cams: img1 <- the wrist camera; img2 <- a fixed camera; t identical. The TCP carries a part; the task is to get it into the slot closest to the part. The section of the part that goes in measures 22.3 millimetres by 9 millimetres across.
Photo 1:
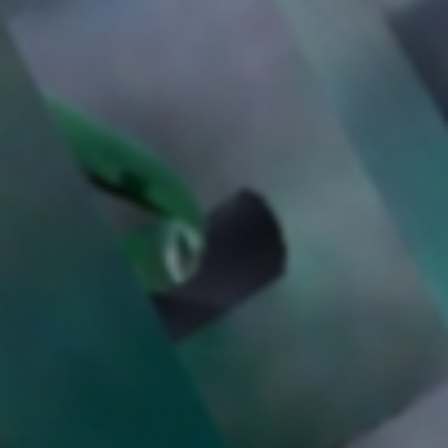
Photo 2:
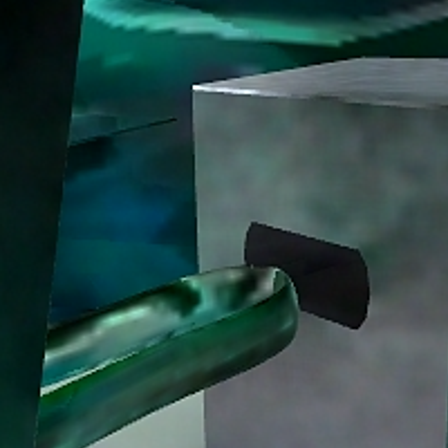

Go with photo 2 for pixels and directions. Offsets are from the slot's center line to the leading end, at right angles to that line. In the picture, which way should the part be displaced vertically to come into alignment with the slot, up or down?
Up
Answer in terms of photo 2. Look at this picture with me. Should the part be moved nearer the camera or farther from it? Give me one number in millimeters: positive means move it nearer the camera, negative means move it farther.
+2 mm
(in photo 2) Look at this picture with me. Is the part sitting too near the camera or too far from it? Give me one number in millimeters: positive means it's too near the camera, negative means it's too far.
-2 mm
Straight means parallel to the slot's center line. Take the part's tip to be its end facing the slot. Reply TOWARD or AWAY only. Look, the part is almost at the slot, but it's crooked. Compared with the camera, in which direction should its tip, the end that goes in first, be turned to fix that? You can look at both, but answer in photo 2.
AWAY
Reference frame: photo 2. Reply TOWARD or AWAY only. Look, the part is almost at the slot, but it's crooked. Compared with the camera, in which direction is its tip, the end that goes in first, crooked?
TOWARD
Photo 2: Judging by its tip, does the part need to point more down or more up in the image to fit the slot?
down
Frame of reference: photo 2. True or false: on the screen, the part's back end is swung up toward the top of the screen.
False
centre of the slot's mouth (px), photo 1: [193, 277]
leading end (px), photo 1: [175, 252]
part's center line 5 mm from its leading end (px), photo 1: [151, 242]
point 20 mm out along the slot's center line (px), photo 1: [93, 251]
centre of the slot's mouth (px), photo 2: [301, 273]
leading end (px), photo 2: [284, 292]
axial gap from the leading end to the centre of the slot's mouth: 3 mm
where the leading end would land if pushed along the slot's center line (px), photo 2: [298, 288]
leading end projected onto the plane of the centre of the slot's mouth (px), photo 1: [189, 256]
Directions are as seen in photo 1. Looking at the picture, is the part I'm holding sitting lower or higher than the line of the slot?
higher
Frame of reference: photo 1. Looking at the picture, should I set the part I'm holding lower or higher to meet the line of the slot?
lower
